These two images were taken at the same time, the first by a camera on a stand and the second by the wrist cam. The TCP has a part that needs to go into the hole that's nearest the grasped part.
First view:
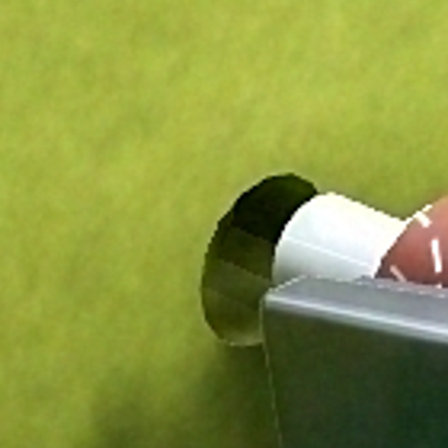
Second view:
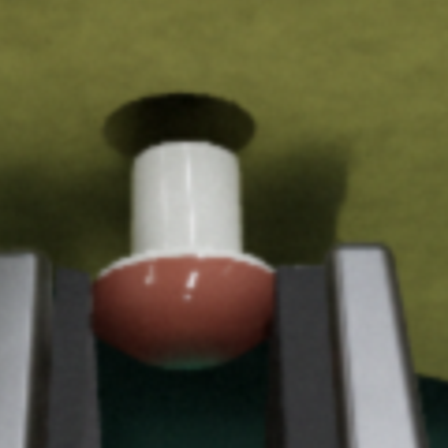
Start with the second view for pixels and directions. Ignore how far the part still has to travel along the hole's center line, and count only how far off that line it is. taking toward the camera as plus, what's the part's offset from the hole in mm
+1.5 mm
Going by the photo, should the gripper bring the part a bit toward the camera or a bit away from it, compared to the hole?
A bit away from the camera, 1.5 mm.
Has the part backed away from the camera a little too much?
No
